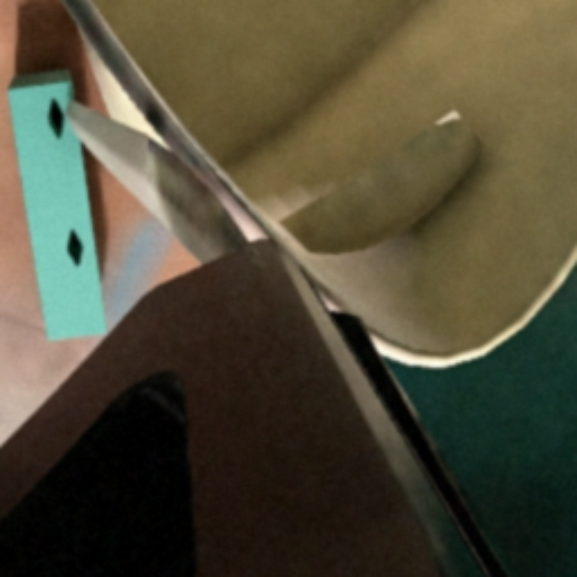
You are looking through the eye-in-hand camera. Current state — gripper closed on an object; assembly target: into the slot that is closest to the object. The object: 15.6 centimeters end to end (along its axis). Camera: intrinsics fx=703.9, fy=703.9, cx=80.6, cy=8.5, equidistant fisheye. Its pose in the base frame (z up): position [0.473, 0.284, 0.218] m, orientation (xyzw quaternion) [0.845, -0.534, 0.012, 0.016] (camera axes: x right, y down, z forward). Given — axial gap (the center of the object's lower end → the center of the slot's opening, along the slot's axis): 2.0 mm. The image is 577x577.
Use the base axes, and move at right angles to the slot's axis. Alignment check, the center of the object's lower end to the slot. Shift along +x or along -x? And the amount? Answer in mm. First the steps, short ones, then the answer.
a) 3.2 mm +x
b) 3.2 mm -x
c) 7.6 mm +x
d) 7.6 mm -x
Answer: Move right ≈ -3.5 mm, along [0.43, -0.90, 0.00]
Move toward the bottom of the picture ≈ 1.9 mm, along [-0.90, -0.43, 0.00]
x: -3.5 × 0.43 + 1.9 × -0.9 = -3.2 mm
=> b
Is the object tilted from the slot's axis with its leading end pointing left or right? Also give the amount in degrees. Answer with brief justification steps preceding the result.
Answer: Leading end at [69, 112]
50 mm back along its center line: [96, 138]
If it were straight, that would be at [74, 154]
The difference has a component of 21.9 px right
At about 5.13 px/mm, that's 21.9 / 5.13 = 4.3 mm
Its rear end leans asin(4.3 / 50) = 5° that way, so its leading end points left
=> left, 5°
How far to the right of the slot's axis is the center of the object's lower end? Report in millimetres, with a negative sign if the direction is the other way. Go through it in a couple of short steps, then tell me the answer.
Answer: Leading end at [69, 112], slot at [56, 118]
Gap along the axis ≈ 2.0 mm
Pushed straight in, it lands at [69, 111]
Its miss has a component of 13.1 px right
Scale that way ≈ 3.73 px/mm
Offset = 13.1 / 3.73 = 3.5 mm
=> 3.5
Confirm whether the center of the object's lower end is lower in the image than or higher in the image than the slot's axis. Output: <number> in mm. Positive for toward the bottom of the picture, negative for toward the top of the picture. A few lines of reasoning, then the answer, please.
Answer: Leading end at [69, 112], slot at [56, 118]
Gap along the axis ≈ 2.0 mm
Pushed straight in, it lands at [69, 111]
Its miss has a component of 7.1 px toward the top of the picture
Scale that way ≈ 3.67 px/mm
Offset = 7.1 / 3.67 = 1.9 mm
=> -1.9
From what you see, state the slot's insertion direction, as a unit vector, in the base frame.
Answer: [0.00, 0.00, -1.00]
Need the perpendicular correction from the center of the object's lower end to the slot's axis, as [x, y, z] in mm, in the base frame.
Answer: [-3.3, 2.3, 0.0]
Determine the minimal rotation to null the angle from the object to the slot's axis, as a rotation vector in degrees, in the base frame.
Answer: [-3, -5, 0]
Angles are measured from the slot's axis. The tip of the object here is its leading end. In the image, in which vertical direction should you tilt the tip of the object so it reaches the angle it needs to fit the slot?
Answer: Up
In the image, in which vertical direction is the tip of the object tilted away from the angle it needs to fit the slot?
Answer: Down
